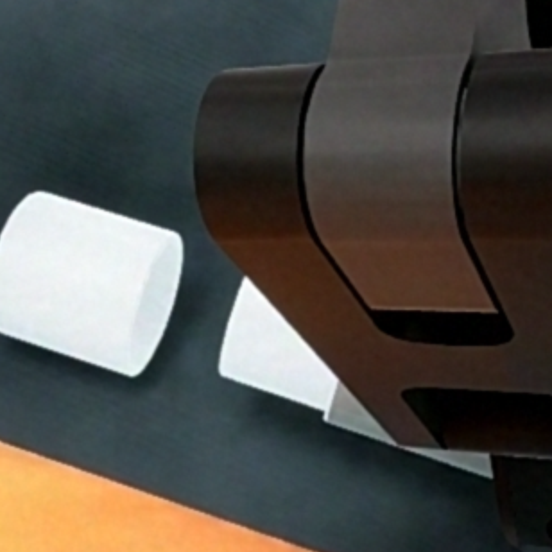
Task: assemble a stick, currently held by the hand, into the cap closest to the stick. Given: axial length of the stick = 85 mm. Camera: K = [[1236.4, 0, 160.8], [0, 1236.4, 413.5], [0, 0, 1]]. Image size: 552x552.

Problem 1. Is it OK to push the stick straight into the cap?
Not yet. Swing the stick's tail end 2.0 deg toward the viewer, pivoting on its leading end. Shift the stick 3.5 mm toward the bottom of the picture and 11.9 mm away from the viewer. Then slide it straight in.
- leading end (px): (242, 309)
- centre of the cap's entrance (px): (155, 305)
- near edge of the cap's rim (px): (139, 301)
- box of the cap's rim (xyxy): [130, 242, 179, 367]
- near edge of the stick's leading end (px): (233, 305)
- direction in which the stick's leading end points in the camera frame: [-0.93, -0.33, 0.17]
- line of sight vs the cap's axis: 76.4 deg
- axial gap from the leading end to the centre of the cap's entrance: 15.5 mm
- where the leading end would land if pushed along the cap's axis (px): (144, 277)
